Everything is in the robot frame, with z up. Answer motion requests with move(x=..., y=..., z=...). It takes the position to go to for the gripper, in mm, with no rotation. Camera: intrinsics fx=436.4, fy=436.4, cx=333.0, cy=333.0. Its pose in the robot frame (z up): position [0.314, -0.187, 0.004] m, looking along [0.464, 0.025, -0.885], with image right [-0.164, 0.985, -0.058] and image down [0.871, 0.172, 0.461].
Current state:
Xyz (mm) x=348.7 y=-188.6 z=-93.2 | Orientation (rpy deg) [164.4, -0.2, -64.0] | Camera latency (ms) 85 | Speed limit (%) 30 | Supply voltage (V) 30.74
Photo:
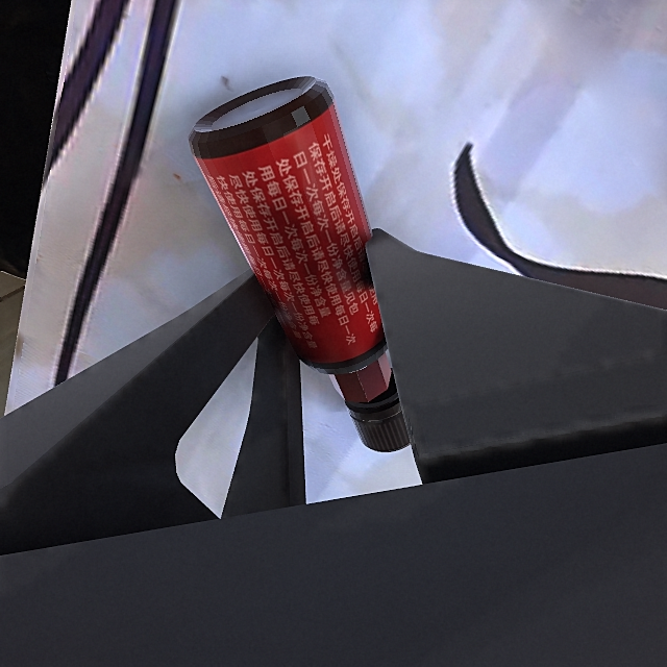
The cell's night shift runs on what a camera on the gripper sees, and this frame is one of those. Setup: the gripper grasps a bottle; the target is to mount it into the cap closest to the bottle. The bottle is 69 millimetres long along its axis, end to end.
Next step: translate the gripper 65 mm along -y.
move(x=348.7, y=-253.6, z=-93.2)
